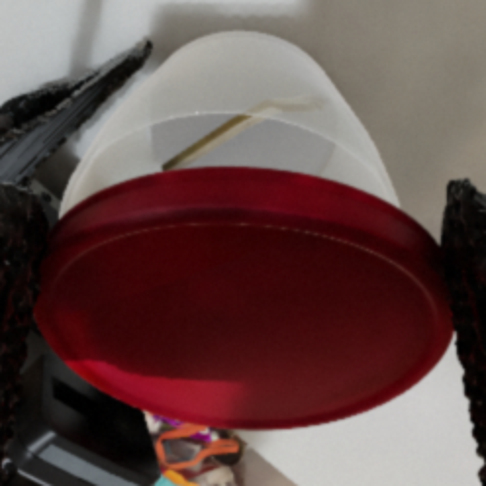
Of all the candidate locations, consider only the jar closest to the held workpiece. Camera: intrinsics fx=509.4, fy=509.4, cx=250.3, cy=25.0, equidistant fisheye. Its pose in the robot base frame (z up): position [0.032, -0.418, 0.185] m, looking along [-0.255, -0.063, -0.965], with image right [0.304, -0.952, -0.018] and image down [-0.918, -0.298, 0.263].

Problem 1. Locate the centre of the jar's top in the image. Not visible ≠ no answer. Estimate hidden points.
(229,267)
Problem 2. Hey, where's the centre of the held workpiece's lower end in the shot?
(242,321)
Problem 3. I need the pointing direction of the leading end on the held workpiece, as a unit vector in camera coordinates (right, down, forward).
[0.05, -0.39, 0.92]
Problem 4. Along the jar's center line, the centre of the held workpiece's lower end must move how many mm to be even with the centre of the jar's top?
15 mm
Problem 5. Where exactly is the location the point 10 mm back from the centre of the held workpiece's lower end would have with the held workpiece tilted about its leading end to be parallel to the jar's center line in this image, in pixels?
(241,353)
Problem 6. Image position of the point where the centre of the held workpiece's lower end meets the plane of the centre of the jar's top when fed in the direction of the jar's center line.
(244,280)
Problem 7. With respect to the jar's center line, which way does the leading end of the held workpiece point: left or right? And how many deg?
Right, 1°
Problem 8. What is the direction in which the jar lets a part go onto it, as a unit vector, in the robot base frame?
[0.00, 0.00, -1.00]
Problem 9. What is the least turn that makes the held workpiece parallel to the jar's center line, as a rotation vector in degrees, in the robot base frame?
[-1, 8, 0]
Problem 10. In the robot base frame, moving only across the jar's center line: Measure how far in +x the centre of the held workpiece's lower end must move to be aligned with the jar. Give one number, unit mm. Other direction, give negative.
3
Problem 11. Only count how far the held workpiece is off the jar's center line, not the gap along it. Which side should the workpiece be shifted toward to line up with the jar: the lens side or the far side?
the lens side
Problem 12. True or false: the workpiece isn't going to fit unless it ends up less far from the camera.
True
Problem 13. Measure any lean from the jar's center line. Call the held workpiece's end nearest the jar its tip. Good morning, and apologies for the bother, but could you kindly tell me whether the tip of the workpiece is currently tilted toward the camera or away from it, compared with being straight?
Toward
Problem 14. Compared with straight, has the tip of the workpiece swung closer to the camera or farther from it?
closer
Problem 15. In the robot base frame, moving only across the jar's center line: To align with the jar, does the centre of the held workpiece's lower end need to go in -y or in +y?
+y
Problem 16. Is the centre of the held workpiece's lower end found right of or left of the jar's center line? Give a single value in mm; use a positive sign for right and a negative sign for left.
4
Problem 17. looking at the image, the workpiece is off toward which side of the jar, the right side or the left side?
the right side
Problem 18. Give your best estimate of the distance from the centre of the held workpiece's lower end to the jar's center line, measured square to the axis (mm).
6 mm
